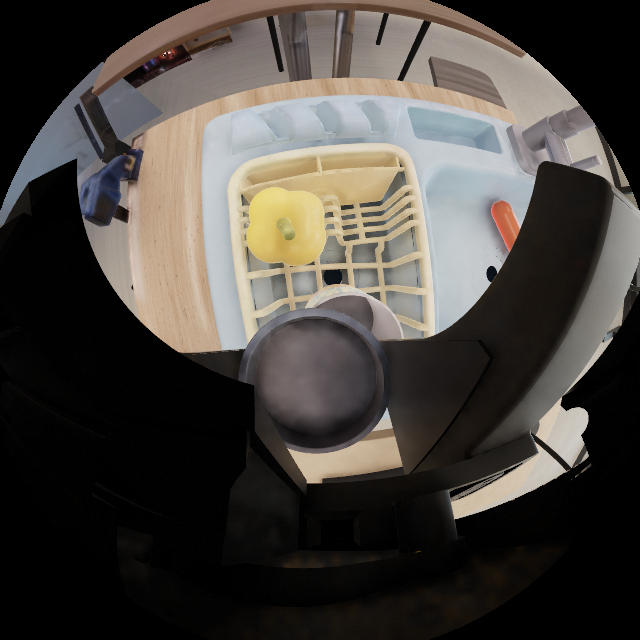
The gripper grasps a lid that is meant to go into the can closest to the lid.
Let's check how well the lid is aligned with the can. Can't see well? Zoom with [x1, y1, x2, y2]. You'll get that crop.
[180, 230, 440, 490]
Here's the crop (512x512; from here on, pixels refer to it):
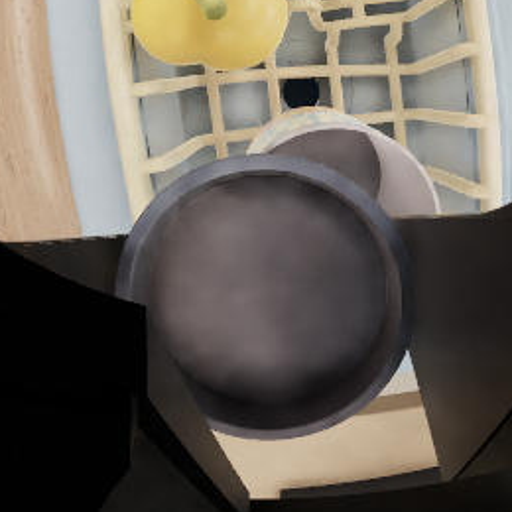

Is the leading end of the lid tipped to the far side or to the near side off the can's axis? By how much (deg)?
far side, 11°

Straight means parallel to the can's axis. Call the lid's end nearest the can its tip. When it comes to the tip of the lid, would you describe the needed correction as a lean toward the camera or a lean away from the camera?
Toward

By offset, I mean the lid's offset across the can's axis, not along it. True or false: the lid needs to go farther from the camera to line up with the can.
False

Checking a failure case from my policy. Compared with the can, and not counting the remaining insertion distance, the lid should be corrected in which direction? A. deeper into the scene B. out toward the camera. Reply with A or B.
B
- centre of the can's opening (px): [334, 236]
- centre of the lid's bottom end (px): [266, 296]
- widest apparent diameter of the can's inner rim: 213 px
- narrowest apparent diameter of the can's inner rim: 199 px
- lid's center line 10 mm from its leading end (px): [263, 309]
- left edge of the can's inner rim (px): [227, 251]
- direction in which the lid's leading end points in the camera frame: [0.04, -0.02, 1.00]
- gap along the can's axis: 21 mm
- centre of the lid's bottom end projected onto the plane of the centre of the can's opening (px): [267, 262]
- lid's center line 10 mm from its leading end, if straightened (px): [265, 316]
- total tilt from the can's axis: 11°
